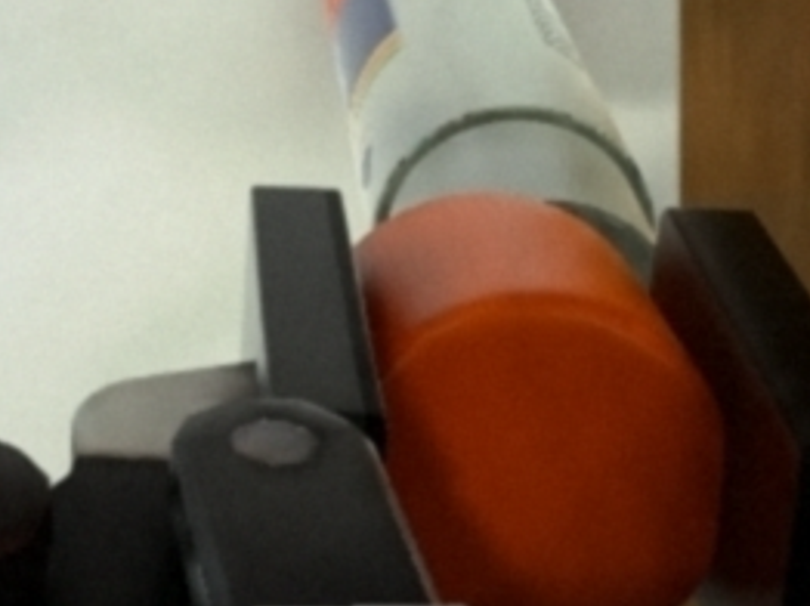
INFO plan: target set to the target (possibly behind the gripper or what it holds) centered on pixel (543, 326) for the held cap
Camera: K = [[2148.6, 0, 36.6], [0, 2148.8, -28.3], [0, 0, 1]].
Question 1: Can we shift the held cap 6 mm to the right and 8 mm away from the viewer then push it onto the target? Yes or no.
No. Swing the held cap's rear end 3° to the left and 6° away from the viewer, pivoting on its leading end. Then make that move, and push it straight on.
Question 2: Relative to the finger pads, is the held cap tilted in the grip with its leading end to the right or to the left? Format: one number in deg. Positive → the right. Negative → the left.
1
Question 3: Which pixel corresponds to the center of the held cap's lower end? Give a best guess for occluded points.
x=479, y=360
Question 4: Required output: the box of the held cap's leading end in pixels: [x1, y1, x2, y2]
[305, 192, 656, 523]
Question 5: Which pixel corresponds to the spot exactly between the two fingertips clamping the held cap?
x=483, y=316
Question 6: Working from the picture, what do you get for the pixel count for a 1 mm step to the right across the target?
11.6
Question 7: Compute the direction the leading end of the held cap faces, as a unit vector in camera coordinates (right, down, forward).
[0.06, -0.17, 0.98]
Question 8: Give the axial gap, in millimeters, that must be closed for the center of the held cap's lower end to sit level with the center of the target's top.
18 mm
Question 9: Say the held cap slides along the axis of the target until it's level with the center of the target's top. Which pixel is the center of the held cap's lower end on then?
x=453, y=262
